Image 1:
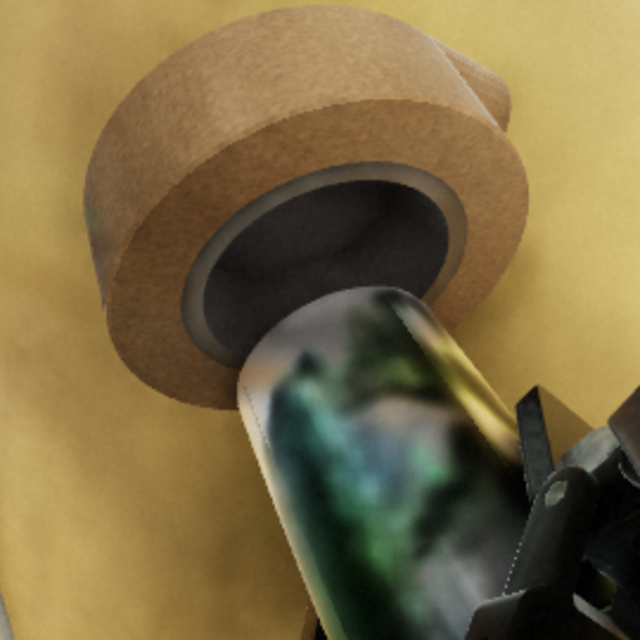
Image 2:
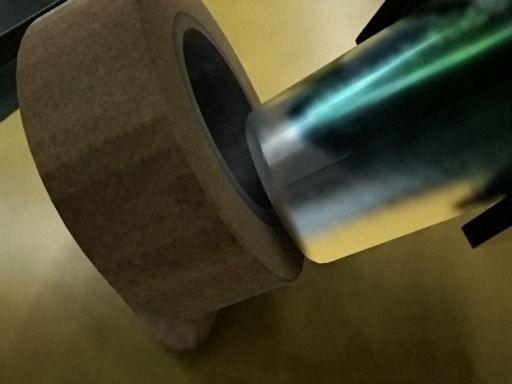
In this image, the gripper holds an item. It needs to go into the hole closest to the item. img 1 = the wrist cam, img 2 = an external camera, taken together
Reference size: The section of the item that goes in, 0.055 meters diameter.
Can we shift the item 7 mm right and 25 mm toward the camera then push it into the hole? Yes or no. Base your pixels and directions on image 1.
No. Swing the item's back end 4.1° left, pivoting on its leading end. Then make that move, and slide it straight in.
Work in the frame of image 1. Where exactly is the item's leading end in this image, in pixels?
(331, 354)
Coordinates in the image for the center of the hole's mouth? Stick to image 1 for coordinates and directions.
(329, 279)
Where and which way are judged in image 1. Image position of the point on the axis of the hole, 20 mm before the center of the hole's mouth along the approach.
(362, 350)
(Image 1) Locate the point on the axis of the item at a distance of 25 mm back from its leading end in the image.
(375, 435)
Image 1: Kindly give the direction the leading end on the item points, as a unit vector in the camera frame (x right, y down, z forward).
[-0.47, -0.70, 0.54]
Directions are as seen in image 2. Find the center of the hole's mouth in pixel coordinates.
(235, 120)
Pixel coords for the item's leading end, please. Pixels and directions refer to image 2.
(279, 190)
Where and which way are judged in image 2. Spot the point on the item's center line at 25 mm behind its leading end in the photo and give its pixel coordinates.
(354, 155)
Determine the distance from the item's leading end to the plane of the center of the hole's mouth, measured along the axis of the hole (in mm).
2 mm
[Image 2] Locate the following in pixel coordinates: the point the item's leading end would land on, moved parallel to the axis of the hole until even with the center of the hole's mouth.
(274, 193)
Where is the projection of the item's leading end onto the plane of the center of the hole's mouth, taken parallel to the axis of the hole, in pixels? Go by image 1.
(328, 348)
